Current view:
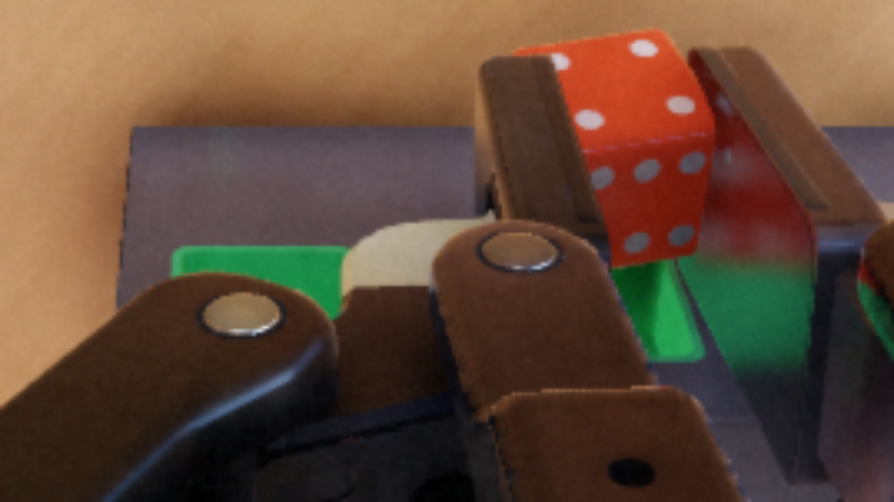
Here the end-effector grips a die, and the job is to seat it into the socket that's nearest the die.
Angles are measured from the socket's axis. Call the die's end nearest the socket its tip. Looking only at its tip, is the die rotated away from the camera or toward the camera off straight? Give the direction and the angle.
Away from the camera, 8°
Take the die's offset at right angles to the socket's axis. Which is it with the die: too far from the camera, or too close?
Too far from the camera, 3.3 mm.
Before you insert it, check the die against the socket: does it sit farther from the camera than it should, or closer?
Farther
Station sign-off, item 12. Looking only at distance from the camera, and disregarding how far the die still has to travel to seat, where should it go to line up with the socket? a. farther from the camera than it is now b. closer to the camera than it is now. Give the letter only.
b
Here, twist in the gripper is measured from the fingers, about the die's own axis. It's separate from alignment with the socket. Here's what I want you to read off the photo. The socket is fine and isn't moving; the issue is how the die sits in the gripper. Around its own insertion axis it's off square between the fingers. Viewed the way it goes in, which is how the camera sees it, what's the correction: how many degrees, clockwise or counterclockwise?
11 degrees clockwise
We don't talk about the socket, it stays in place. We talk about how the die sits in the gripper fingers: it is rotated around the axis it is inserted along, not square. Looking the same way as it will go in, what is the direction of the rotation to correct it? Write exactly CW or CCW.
CW
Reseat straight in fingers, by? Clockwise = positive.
+11°
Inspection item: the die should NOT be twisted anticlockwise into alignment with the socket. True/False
True
